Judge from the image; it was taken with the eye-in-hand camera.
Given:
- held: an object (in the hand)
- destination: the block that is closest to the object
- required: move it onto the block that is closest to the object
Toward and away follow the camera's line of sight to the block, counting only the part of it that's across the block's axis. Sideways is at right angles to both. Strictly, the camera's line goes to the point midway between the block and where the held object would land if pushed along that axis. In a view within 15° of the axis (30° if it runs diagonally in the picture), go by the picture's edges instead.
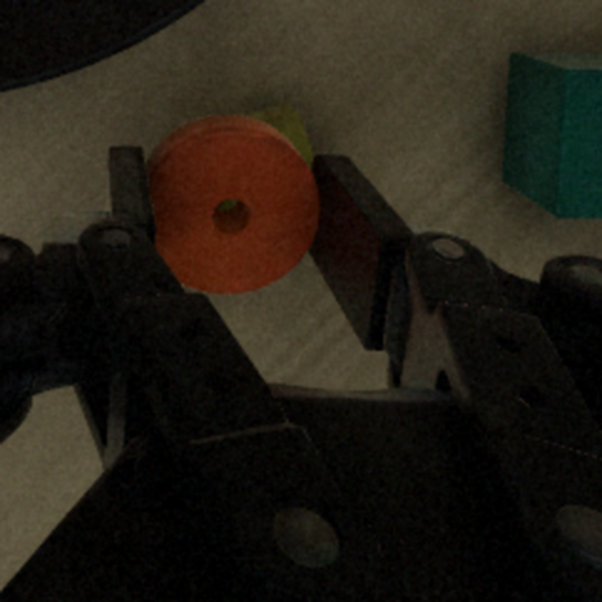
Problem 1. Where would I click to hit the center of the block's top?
[255, 189]
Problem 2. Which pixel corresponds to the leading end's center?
[221, 193]
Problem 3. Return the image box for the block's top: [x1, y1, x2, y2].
[171, 109, 338, 266]
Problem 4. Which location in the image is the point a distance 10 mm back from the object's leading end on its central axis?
[230, 215]
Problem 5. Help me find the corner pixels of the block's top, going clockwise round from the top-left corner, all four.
[171, 151], [299, 109], [338, 226], [212, 266]
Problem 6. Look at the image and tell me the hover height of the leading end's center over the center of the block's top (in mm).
19.5
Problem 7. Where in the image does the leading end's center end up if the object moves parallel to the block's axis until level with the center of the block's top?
[210, 165]
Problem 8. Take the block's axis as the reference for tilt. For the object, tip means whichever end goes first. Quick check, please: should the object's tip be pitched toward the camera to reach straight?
No
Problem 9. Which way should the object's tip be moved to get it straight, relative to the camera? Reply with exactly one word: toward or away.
away
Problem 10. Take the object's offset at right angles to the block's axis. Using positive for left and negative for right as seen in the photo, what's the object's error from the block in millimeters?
+7.2 mm
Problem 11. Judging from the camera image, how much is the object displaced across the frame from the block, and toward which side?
7.2 mm toward the left
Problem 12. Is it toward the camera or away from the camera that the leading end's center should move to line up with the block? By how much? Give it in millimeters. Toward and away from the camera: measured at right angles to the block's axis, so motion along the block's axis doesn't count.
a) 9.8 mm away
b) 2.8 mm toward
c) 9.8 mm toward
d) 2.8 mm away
a
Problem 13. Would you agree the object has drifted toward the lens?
Yes
